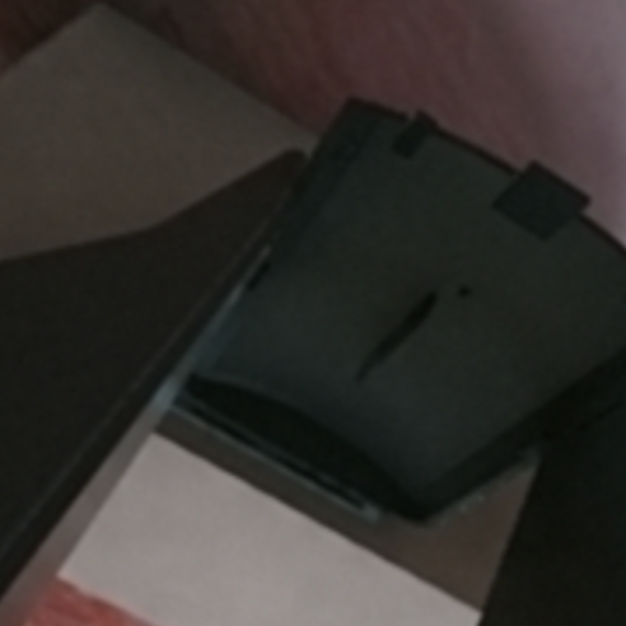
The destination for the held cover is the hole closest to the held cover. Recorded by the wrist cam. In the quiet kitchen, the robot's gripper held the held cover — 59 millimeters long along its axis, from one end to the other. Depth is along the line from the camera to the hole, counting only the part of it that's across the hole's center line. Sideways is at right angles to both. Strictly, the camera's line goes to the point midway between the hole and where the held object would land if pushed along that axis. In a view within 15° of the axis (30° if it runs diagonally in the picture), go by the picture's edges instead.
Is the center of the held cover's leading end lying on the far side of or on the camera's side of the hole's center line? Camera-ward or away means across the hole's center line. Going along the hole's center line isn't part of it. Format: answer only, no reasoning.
Camera's side
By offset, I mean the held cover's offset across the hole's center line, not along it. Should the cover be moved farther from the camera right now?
Yes
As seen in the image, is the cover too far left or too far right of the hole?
Too far right
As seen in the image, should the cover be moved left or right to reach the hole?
Left
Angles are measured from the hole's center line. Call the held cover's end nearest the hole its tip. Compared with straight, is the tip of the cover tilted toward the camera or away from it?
The tip is tilted 13° away from the camera.
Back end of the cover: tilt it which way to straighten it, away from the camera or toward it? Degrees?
Away from the camera, 13°
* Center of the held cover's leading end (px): [308, 438]
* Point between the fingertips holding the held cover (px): [449, 310]
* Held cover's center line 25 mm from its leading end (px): [387, 361]
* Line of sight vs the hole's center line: 39°
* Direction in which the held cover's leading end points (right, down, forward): [-0.47, 0.49, 0.73]
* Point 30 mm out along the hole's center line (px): [345, 258]
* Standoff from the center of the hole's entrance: 0.0033 m
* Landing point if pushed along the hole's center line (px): [297, 452]
